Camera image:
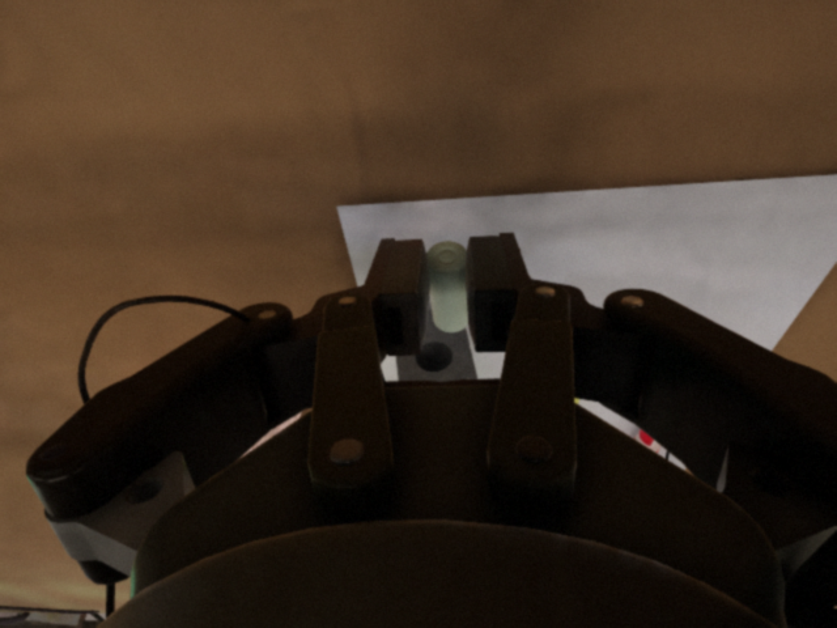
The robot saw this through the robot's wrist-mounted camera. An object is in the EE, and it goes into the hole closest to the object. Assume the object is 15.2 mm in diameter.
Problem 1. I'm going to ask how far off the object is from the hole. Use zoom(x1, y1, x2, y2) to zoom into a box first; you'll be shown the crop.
zoom(310, 180, 550, 420)
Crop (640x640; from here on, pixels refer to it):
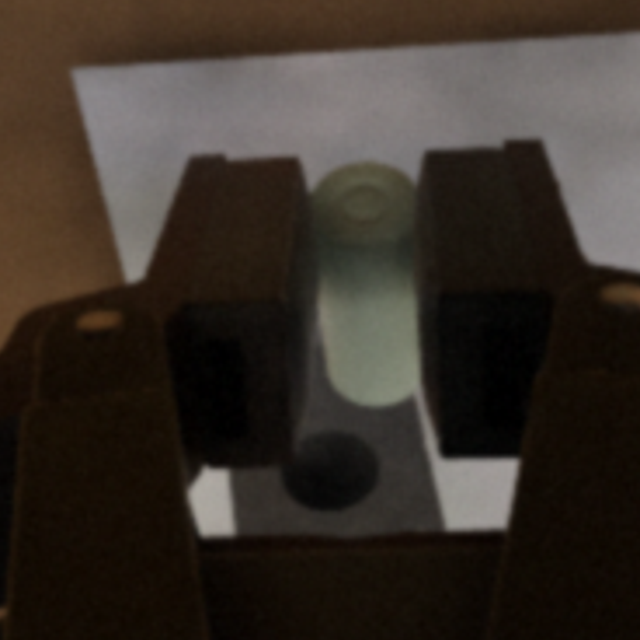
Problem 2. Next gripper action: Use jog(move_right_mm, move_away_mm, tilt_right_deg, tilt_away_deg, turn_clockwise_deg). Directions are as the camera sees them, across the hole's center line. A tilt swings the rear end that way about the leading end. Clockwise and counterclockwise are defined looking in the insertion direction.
jog(-9.0, 0.6, 1, 8, 0)
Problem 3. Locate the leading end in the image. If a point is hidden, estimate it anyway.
(377, 365)
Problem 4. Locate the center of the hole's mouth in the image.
(329, 470)
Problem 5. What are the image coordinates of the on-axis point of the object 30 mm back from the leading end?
(367, 243)
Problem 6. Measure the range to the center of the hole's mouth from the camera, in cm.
22.3 cm
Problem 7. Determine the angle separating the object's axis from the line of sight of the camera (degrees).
33 deg
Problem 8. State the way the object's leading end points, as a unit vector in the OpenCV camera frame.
[0.10, 0.55, 0.83]
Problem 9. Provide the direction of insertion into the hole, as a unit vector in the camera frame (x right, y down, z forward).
[0.09, 0.66, 0.74]
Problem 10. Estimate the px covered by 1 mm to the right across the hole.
5.9
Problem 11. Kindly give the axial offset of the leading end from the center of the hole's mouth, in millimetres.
26.3 mm
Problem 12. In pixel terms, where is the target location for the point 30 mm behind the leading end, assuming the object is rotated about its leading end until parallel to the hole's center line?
(368, 220)
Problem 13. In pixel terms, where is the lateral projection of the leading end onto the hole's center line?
(318, 367)
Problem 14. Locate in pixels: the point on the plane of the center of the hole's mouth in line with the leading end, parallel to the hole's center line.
(383, 468)
